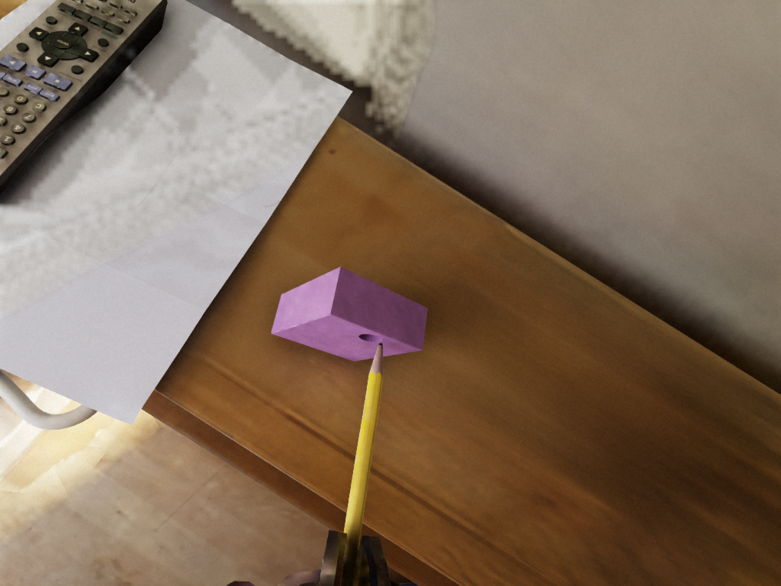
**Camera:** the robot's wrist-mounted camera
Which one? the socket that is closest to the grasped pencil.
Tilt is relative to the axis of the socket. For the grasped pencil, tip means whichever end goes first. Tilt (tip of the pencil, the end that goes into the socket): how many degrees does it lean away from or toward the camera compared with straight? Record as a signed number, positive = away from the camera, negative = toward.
4°

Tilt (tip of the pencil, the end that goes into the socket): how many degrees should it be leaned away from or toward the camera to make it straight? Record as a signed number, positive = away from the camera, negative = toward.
-4°

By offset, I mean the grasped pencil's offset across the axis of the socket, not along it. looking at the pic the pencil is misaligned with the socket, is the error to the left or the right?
to the right
